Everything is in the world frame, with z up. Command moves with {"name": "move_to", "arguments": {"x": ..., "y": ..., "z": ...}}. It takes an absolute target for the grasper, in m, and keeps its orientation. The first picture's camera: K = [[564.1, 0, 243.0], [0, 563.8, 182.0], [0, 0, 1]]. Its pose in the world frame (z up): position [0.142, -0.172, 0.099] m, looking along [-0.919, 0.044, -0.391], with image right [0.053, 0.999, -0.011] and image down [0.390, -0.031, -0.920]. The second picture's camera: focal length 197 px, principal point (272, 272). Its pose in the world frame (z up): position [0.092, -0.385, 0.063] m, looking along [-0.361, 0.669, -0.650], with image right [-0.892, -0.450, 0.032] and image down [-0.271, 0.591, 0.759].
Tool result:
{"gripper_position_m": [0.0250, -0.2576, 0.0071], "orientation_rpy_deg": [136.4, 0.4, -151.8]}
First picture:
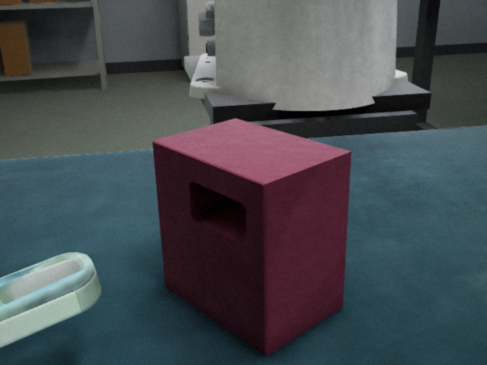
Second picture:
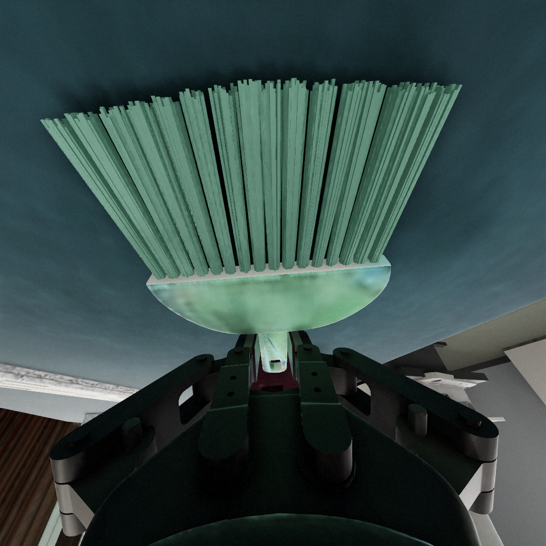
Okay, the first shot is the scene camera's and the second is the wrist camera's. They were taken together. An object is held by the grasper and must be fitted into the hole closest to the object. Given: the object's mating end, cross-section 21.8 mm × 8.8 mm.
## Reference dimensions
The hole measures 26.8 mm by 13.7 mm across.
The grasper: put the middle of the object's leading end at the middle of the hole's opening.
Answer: {"name": "move_to", "arguments": {"x": 0.0127, "y": -0.2218, "z": 0.0190}}
